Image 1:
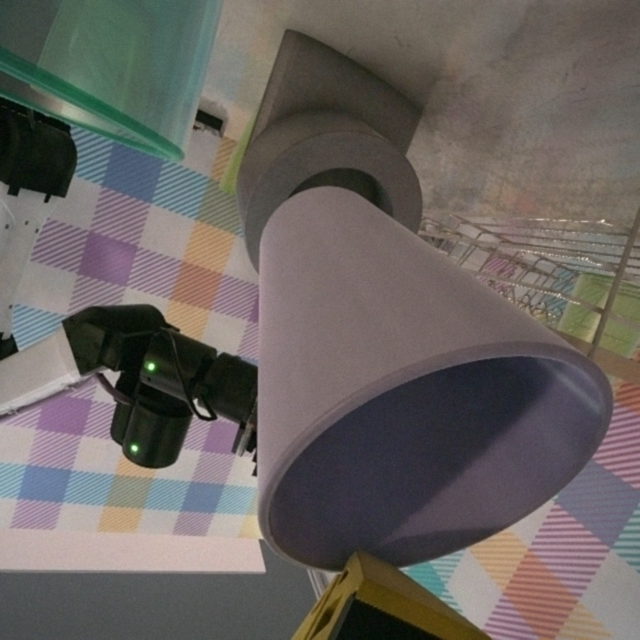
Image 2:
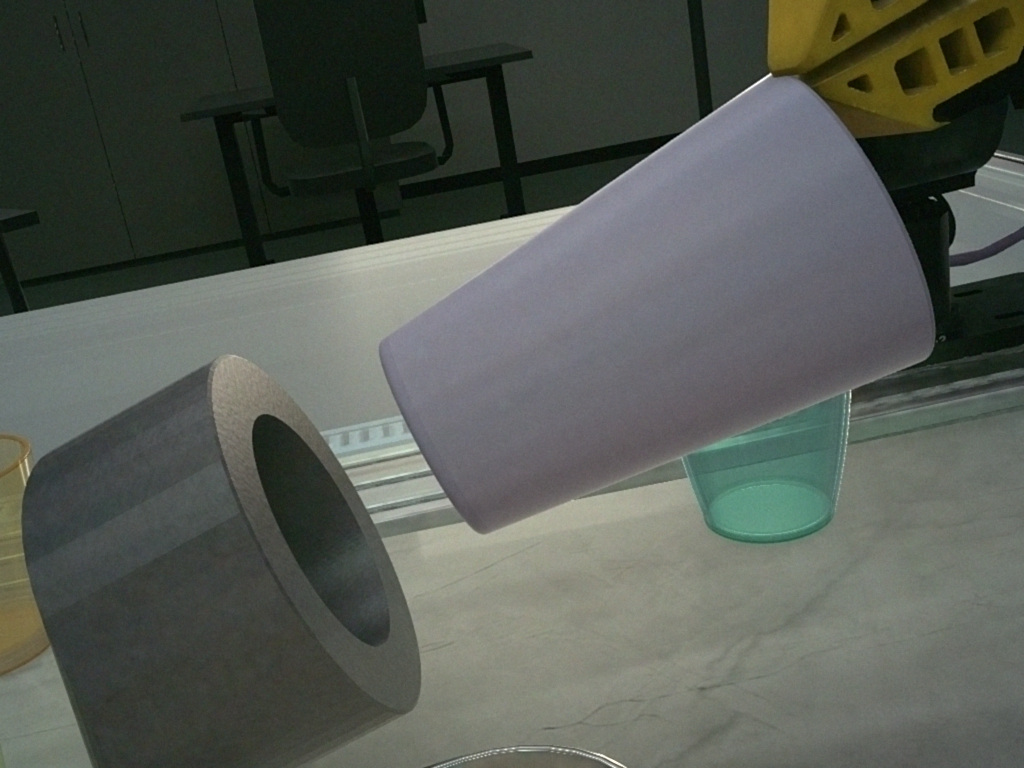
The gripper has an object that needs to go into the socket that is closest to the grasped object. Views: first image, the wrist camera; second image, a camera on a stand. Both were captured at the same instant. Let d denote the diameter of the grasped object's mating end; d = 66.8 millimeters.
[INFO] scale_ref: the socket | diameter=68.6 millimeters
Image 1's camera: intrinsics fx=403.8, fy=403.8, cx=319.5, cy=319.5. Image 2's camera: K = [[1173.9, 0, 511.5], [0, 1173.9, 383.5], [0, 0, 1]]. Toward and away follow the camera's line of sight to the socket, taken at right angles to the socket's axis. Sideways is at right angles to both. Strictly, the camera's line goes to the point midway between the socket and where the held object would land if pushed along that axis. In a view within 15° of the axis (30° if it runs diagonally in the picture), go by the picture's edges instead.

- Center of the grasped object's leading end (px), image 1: (322, 247)
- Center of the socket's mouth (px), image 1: (336, 228)
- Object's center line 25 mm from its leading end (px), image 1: (334, 272)
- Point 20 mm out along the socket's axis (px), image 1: (346, 245)
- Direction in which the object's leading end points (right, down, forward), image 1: [-0.22, -0.59, 0.78]
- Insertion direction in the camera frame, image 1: [-0.24, -0.61, 0.76]
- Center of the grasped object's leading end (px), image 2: (430, 439)
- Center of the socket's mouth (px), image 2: (324, 528)
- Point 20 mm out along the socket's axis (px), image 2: (389, 492)
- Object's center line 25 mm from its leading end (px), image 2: (509, 396)
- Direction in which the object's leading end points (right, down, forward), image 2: [-0.88, 0.47, 0.04]
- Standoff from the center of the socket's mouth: 33 mm
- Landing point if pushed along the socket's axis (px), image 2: (325, 495)
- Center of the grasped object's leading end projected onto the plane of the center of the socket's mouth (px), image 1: (307, 218)
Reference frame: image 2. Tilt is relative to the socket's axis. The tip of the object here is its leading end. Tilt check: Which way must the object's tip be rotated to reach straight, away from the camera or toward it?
The tip must be rotated 2° away from the camera.
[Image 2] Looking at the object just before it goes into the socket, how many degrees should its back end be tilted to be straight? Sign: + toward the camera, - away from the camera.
+2°
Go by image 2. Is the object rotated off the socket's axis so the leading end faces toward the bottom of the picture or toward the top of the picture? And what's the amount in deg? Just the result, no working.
0 degrees
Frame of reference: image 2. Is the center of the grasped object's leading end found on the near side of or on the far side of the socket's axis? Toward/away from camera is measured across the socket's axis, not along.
Far side
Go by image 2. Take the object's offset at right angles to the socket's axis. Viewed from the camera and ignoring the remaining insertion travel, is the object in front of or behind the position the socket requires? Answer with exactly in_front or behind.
behind
